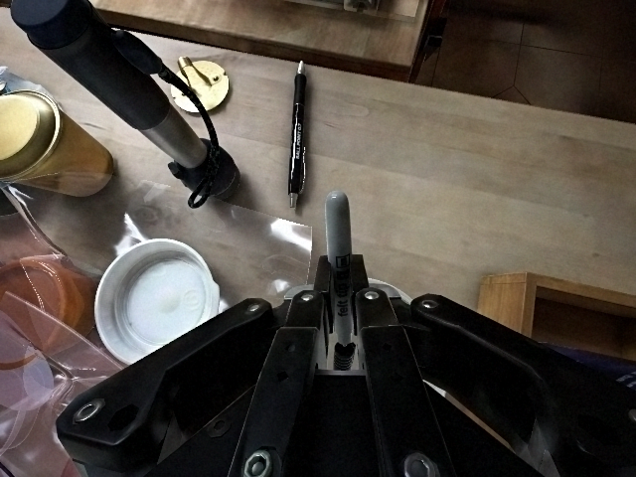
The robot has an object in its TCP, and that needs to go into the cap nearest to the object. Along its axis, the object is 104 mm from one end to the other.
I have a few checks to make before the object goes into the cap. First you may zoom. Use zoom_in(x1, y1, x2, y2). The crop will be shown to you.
zoom_in(290, 280, 390, 380)
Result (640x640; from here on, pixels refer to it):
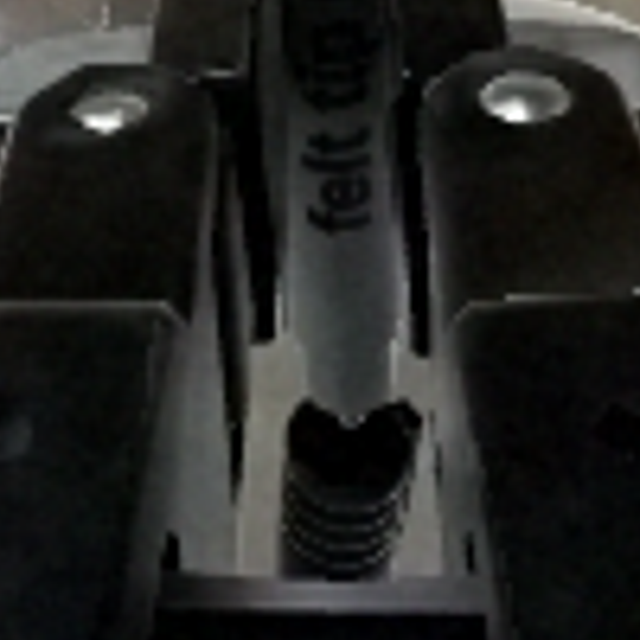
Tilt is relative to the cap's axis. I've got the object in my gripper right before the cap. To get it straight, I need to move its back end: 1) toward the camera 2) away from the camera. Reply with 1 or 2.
2
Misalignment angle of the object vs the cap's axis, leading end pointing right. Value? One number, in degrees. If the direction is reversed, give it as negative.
6
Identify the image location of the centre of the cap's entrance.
(348, 438)
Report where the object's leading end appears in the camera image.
(351, 419)
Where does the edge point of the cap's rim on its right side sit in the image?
(404, 447)
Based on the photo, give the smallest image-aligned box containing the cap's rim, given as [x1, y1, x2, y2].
[293, 390, 403, 487]
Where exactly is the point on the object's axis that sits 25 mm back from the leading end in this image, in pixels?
(342, 250)
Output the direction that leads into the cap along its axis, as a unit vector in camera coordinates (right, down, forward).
[-0.02, 0.84, 0.54]
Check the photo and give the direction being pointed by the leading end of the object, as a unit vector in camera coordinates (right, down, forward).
[0.09, 0.83, 0.56]
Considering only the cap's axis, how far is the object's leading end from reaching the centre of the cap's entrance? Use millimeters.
2.8 mm
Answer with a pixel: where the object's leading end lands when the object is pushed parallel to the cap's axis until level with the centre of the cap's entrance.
(349, 437)
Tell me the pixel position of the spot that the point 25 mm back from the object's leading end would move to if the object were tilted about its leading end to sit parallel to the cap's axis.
(371, 244)
